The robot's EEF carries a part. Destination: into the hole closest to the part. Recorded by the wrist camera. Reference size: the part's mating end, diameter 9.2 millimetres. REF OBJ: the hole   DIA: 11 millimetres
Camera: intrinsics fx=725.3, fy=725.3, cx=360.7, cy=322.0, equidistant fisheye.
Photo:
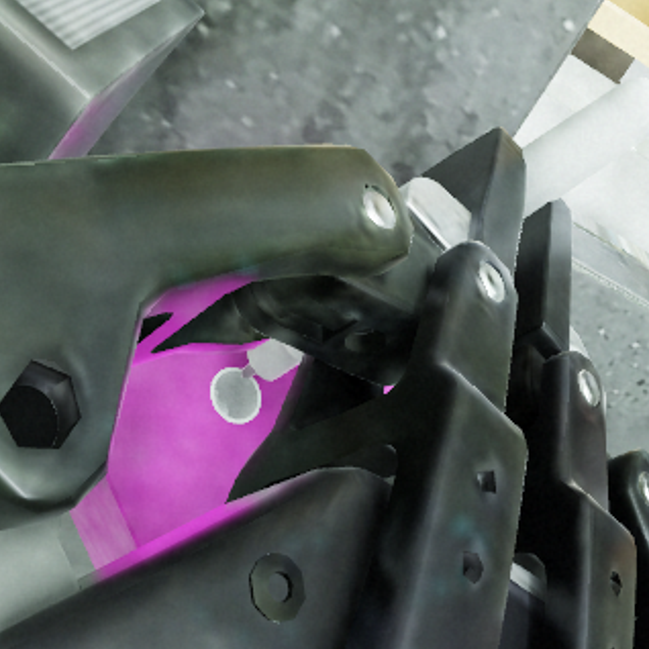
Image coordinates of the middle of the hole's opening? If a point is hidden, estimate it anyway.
[236, 395]
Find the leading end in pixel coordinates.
[243, 375]
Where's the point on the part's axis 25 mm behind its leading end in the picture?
[322, 321]
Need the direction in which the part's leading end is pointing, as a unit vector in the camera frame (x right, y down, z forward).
[-0.73, 0.48, 0.48]
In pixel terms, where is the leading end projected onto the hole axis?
[241, 392]
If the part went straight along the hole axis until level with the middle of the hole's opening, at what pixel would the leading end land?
[238, 378]
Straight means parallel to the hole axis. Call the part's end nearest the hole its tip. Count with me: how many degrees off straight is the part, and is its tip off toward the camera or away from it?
17 degrees, toward the camera.
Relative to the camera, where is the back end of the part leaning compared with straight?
Away from the camera
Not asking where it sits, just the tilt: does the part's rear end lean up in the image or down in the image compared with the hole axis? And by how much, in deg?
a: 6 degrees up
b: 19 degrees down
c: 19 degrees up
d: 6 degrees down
a
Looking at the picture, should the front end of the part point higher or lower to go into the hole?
higher
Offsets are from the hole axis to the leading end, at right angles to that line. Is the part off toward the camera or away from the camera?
away from the camera
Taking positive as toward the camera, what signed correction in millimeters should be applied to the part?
+2 mm
